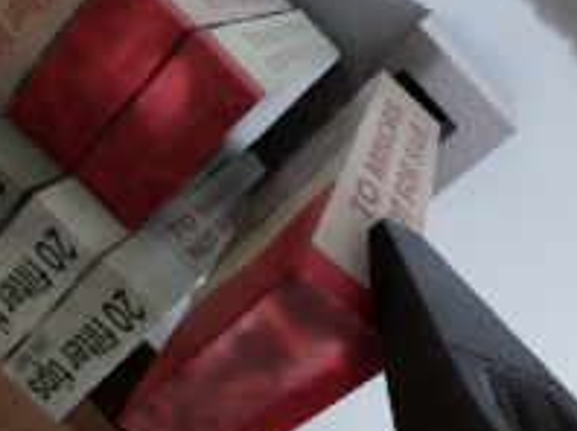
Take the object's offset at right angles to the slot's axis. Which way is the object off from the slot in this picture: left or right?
left
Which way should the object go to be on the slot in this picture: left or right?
right
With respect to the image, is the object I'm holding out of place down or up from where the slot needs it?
up
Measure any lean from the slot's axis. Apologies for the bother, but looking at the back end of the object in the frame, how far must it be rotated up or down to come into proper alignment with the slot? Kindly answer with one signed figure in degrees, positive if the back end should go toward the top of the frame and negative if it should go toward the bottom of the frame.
+10°
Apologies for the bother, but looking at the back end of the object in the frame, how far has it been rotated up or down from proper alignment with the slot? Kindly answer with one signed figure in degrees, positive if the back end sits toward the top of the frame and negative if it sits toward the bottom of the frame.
-10°
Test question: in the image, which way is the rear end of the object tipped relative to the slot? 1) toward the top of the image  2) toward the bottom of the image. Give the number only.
2
